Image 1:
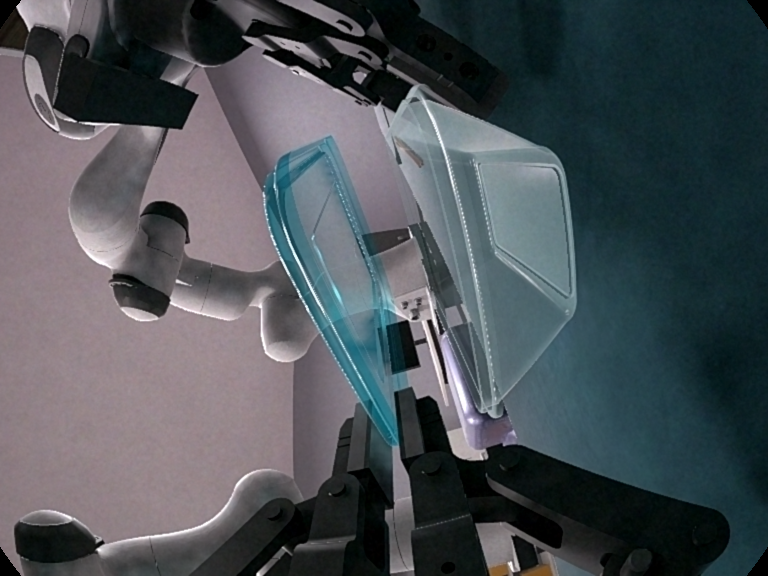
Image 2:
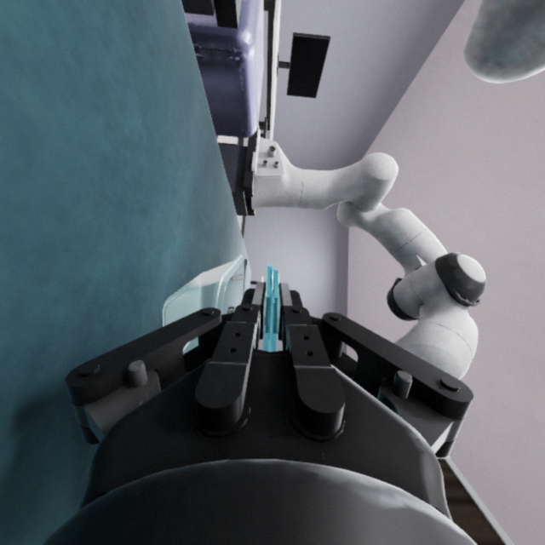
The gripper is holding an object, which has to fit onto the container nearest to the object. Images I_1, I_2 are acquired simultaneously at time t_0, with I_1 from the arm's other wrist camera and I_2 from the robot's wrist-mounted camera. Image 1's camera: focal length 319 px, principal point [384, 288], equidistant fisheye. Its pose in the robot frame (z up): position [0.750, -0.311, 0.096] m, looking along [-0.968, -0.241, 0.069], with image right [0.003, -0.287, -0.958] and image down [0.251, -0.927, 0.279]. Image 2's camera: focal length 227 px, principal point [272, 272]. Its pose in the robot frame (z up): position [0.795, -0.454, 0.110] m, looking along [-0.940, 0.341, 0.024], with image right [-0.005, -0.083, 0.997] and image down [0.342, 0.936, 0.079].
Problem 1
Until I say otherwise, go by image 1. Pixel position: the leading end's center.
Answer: [367, 264]
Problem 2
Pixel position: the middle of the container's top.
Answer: [423, 239]
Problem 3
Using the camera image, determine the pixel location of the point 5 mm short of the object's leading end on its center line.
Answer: [357, 268]
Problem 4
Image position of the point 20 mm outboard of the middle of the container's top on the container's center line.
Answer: [382, 251]
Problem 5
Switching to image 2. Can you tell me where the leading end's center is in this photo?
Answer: [263, 322]
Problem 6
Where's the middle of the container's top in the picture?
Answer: [235, 320]
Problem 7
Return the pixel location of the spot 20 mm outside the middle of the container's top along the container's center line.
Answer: [255, 322]
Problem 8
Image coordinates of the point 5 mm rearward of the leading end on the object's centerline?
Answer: [269, 322]
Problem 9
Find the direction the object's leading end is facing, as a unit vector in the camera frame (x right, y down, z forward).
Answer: [-1.00, -0.04, -0.03]
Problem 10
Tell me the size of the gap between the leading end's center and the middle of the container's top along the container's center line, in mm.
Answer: 28 mm
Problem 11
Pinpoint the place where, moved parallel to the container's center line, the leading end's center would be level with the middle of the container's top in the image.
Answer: [234, 320]
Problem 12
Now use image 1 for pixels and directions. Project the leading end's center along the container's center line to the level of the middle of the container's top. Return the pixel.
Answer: [426, 247]
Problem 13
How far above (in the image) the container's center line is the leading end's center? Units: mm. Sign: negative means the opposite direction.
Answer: -4
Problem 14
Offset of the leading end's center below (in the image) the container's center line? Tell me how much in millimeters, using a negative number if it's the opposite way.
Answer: 4
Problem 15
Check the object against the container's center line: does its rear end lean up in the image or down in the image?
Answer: Down
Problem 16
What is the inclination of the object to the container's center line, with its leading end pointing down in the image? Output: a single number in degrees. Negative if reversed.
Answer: -2
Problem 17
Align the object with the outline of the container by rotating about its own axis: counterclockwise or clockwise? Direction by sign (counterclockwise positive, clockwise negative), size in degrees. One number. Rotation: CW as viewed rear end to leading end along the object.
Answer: 8
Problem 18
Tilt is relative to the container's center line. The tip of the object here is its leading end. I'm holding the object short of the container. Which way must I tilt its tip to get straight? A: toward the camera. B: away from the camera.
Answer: B
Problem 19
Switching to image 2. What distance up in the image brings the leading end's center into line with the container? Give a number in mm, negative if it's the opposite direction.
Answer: -1
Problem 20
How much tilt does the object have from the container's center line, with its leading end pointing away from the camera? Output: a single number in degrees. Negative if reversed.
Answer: 0
